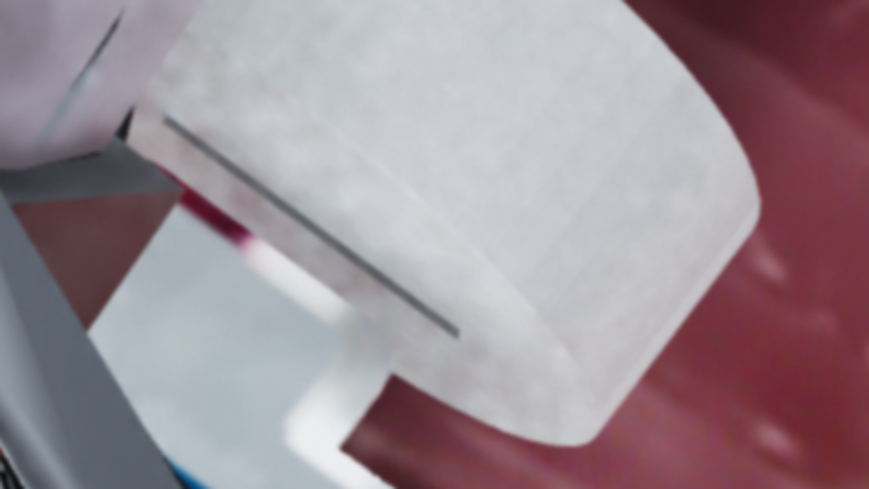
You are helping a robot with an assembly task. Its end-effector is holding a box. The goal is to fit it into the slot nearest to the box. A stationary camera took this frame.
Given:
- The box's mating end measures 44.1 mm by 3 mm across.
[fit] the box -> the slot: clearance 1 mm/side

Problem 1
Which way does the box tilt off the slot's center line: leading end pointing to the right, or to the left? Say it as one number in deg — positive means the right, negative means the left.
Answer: -1.4
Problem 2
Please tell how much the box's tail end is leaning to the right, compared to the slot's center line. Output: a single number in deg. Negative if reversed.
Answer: 1.4
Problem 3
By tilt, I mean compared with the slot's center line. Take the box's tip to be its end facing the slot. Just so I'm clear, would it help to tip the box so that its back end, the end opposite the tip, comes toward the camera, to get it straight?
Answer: Yes
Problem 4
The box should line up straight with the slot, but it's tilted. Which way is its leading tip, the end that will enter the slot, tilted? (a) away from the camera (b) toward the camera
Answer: b
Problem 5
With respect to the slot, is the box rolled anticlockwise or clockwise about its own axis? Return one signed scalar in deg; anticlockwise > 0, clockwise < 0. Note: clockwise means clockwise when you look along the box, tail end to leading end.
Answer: 1.8
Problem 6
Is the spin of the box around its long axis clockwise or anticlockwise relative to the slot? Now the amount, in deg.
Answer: anticlockwise, 1.8 degrees
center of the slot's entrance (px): (309, 225)
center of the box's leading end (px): (266, 243)
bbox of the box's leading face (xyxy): [136, 147, 398, 340]
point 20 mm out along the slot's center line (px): (209, 349)
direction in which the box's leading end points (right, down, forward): [0.60, -0.79, 0.12]
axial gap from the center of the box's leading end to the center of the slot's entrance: 5 mm
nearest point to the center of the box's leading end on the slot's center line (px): (282, 258)
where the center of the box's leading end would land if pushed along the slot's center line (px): (293, 210)
